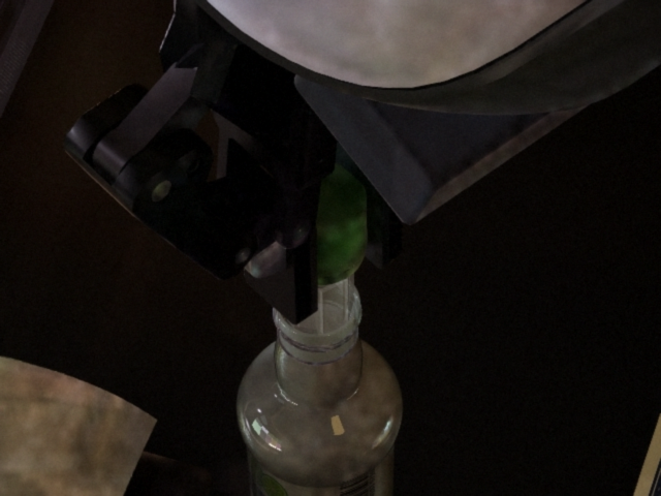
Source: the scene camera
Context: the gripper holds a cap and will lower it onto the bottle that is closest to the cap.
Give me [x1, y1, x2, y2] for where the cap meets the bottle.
[230, 200, 410, 380]
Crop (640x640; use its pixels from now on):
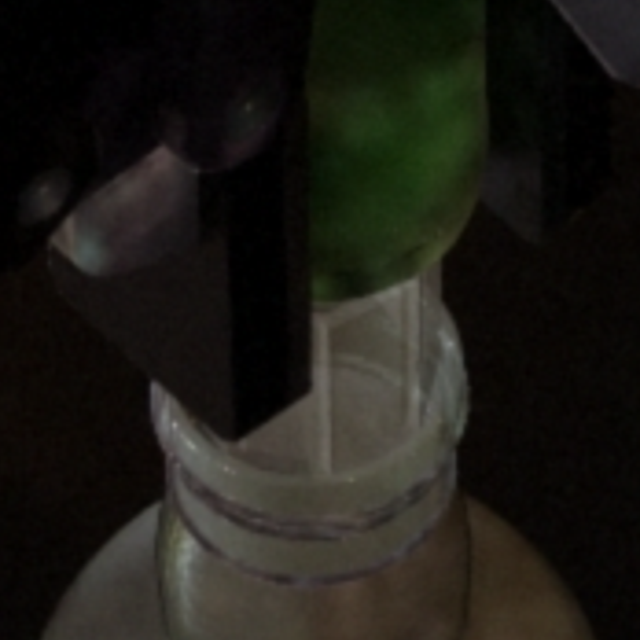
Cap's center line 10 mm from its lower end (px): (314,89)
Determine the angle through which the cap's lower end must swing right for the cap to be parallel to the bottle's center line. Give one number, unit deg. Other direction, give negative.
+1
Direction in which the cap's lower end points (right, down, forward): [0.00, 0.61, 0.79]
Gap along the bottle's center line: 8 mm
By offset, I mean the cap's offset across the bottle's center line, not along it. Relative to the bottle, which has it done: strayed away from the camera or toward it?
toward
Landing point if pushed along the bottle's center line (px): (316,239)
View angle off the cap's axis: 38°
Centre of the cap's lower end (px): (314,171)
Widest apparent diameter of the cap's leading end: 333 px
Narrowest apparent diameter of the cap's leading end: 262 px
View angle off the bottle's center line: 38°
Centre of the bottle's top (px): (305,222)
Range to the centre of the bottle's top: 62.9 cm
